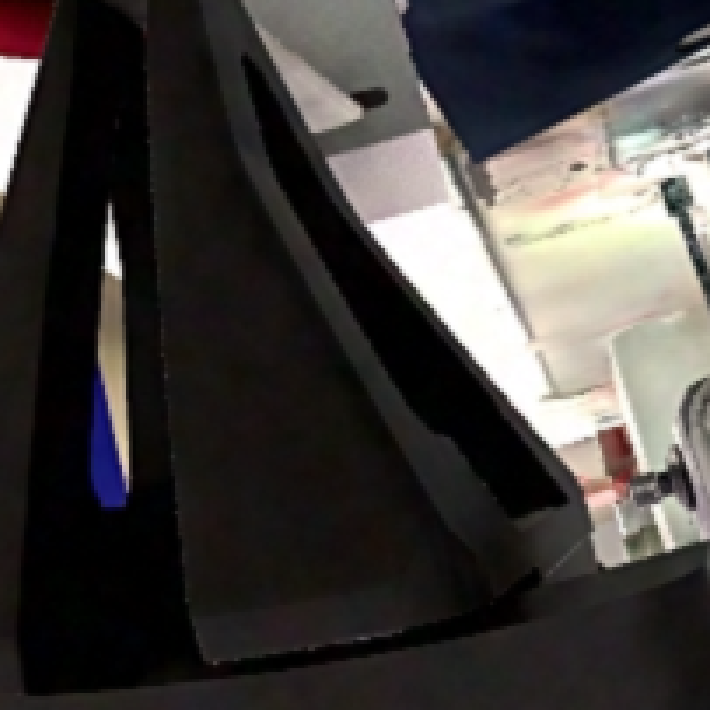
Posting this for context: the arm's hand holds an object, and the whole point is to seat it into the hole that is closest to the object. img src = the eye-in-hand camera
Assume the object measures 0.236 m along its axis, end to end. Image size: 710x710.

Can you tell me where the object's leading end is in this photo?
[334, 121]
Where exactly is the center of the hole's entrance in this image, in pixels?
[353, 103]
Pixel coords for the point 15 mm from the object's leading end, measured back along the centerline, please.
[304, 100]
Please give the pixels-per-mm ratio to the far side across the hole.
4.9
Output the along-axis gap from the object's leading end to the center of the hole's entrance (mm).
12 mm
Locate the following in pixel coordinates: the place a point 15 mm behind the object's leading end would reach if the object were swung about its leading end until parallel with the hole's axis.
[318, 81]
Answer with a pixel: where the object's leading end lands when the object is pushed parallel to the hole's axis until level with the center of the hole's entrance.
[345, 150]
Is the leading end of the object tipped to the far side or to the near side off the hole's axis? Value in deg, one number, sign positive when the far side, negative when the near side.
8
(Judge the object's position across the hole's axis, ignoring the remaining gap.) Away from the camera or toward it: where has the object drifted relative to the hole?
Toward it
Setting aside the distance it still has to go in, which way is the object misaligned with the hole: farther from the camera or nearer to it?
Nearer
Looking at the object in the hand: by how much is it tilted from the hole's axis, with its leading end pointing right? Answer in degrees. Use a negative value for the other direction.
12
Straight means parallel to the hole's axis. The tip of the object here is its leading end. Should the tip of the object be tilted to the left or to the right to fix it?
The tip should be tilted to the left.
